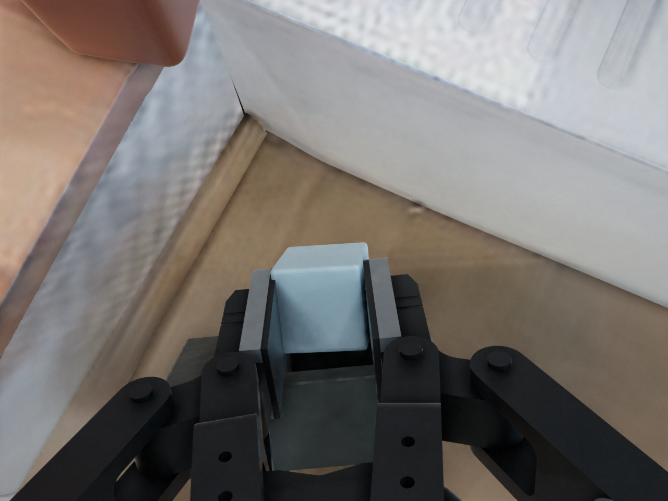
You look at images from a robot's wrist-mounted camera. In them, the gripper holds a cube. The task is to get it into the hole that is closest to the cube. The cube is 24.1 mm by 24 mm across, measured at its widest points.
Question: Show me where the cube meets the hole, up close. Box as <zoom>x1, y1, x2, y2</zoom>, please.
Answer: <zoom>250, 240, 460, 450</zoom>
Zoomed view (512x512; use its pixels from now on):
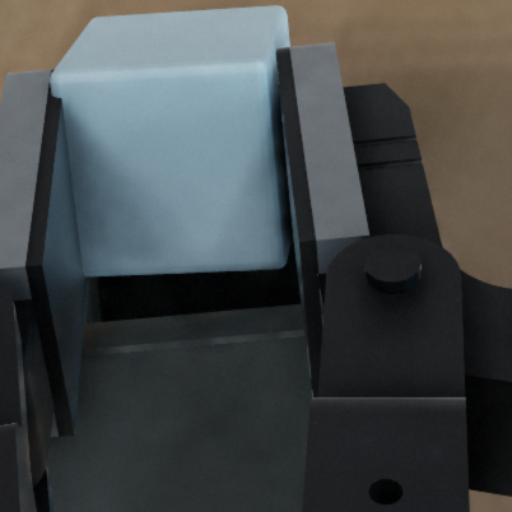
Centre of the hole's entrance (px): [195, 268]
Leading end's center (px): [194, 235]
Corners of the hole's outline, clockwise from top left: [92, 237], [298, 218], [312, 303], [78, 324]
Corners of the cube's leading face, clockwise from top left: [112, 202], [304, 193], [287, 272], [72, 281]
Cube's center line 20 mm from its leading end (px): [176, 70]
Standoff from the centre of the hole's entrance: 5.5 mm
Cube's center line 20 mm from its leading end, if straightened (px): [176, 70]
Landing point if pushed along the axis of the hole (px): [198, 278]
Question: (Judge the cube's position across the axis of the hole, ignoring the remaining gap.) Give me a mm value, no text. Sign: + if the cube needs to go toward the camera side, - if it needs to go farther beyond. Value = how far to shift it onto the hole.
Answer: -3.3
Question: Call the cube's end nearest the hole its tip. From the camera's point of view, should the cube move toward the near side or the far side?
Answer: Toward the far side.
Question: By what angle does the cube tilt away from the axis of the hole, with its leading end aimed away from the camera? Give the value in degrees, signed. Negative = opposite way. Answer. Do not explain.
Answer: 0
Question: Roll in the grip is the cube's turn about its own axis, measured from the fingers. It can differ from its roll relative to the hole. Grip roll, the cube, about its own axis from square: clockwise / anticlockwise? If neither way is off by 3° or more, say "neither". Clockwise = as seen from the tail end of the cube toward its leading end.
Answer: Clockwise
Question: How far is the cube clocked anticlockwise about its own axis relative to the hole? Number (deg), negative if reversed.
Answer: -8
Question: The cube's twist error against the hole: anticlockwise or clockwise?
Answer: The twist error is clockwise.
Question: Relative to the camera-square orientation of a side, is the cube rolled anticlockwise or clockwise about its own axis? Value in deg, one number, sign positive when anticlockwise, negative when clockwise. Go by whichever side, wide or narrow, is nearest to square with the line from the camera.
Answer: -10
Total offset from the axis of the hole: 3.3 mm
